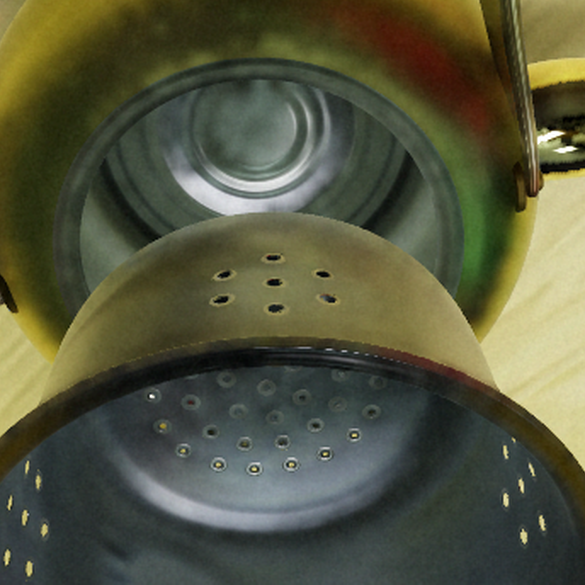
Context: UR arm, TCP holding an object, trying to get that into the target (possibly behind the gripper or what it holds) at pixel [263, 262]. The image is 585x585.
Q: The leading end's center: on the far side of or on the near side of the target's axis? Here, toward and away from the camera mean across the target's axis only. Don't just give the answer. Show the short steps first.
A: Leading end at (268, 385), target at (263, 262)
Gap along the axis ≈ 31.1 mm
Pushed straight in, it lands at (264, 289)
Its miss has a component of 27.0 px to the far side
Scale that way ≈ 4.44 px/mm
Offset = 27.0 / 4.44 = 6.1 mm
Answer: far side
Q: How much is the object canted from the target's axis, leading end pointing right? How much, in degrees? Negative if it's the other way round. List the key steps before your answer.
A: Leading end at (268, 385)
30 mm back along its center line: (275, 532)
If it were straight, that would be at (275, 532)
The difference has a component of 0.3 px right
At about 7.99 px/mm, that's 0.3 / 7.99 = 0.0 mm
Its back end leans asin(0.0 / 30) = 0° that way
Answer: 0
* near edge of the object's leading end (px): (261, 214)
